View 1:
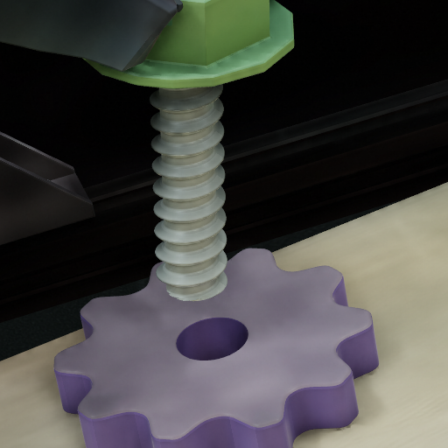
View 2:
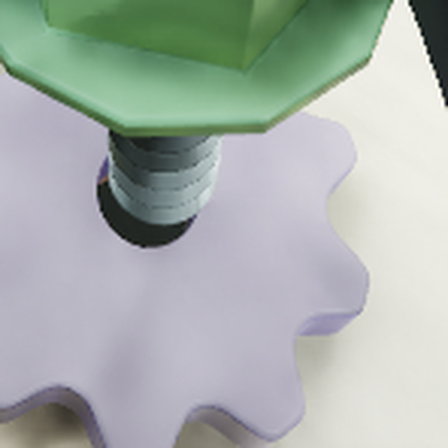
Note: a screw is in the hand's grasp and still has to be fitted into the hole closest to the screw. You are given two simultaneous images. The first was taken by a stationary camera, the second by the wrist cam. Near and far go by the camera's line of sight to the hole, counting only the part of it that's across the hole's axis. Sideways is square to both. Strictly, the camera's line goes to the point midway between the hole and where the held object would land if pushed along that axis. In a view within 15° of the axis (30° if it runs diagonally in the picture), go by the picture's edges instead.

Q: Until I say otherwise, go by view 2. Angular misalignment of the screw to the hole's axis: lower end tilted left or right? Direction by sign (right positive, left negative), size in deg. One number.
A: 8
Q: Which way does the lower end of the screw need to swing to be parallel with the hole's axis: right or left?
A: Left
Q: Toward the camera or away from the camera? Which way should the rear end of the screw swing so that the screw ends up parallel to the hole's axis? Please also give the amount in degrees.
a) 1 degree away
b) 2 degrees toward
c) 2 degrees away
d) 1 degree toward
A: b
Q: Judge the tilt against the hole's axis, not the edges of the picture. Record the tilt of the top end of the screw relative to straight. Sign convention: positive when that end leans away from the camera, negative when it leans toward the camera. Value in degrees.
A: 2°
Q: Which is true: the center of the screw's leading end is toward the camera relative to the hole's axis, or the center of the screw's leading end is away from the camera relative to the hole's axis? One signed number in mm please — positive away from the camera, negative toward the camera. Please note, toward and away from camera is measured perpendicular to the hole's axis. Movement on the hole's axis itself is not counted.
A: -2
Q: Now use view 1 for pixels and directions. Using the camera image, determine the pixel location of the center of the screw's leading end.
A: (195, 285)
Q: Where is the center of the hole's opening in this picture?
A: (212, 338)
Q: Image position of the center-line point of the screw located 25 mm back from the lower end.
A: (191, 152)
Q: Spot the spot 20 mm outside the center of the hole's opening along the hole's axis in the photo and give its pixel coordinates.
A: (192, 238)
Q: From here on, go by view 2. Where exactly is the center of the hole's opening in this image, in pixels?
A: (148, 190)
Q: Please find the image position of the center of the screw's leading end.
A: (157, 174)
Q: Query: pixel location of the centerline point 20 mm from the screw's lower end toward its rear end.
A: (162, 82)
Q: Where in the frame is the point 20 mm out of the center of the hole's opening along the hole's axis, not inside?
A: (175, 124)
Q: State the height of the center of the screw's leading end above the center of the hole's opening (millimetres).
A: 10
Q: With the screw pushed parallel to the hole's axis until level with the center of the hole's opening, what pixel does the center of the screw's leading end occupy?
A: (145, 204)
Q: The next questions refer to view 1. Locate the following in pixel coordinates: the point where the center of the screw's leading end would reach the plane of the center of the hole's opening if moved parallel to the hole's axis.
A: (205, 335)
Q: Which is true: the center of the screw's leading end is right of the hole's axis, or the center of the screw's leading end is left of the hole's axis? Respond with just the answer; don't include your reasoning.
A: Left
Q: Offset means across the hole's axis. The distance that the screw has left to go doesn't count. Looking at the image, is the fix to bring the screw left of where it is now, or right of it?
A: The fix is to bring it right.
